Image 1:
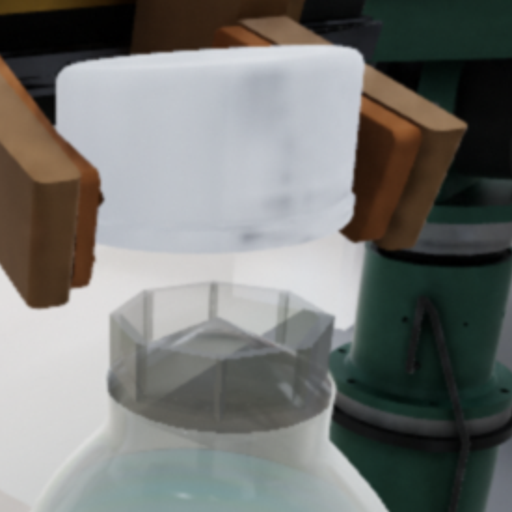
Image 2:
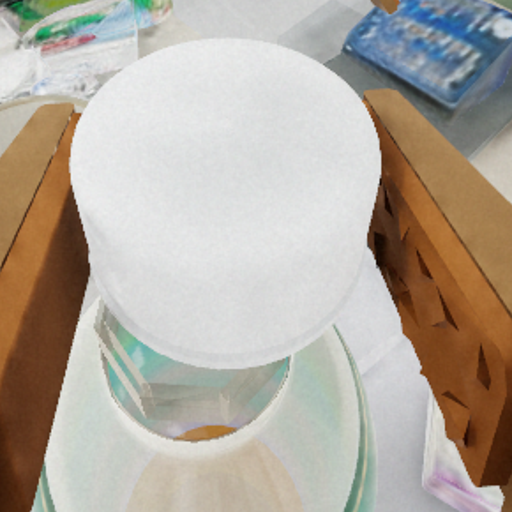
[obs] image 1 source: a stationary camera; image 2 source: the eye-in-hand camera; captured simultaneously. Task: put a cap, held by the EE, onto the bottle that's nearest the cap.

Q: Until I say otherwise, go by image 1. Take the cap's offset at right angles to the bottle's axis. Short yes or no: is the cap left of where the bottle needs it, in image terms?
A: Yes

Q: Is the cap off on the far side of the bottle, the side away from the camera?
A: No
